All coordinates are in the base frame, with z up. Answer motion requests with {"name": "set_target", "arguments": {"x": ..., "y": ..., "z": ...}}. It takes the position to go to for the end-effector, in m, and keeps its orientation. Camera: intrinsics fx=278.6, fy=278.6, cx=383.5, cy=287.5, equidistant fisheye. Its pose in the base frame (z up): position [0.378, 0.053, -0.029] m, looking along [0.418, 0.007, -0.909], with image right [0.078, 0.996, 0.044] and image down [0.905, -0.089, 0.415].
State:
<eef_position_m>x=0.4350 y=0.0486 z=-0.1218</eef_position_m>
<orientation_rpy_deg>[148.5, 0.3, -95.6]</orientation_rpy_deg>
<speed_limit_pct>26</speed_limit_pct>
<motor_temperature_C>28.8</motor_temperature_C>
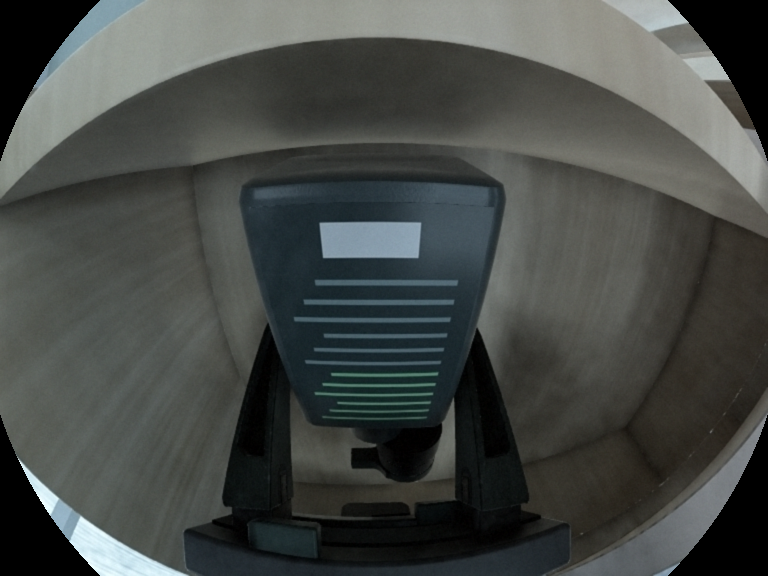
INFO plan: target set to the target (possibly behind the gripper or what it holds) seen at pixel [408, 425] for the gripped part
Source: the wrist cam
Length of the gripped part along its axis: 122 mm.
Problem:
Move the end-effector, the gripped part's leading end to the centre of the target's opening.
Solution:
{"name": "set_target", "arguments": {"x": 0.4414, "y": 0.0656, "z": -0.1195}}
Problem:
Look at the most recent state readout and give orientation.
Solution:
[148.5, 0.3, -95.6]
